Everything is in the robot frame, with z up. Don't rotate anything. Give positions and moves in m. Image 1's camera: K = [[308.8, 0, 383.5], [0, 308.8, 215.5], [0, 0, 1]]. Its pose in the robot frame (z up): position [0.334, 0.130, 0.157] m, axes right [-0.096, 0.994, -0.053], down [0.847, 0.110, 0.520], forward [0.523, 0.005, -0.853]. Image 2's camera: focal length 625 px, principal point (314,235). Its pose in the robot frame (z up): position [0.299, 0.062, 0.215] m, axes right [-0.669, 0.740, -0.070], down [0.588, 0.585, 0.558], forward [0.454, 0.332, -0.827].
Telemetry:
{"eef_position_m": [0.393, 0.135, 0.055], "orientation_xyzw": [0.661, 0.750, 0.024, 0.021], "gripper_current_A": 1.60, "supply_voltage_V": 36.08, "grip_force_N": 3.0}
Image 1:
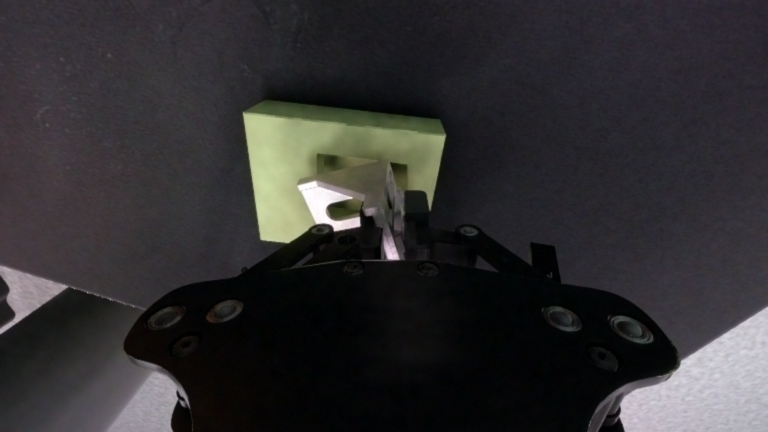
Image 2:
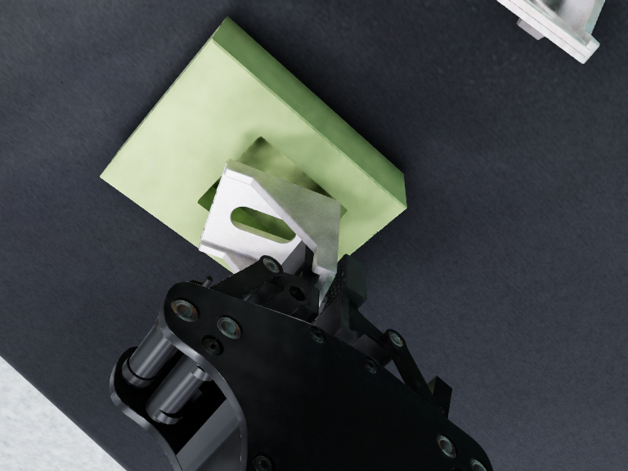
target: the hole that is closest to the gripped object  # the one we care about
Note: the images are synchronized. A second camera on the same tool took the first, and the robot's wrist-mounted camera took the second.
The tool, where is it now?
[0.393, 0.135, 0.055]

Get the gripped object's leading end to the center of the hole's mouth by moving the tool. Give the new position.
[0.395, 0.136, 0.045]

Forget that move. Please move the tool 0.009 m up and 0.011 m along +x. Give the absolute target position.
[0.404, 0.135, 0.064]
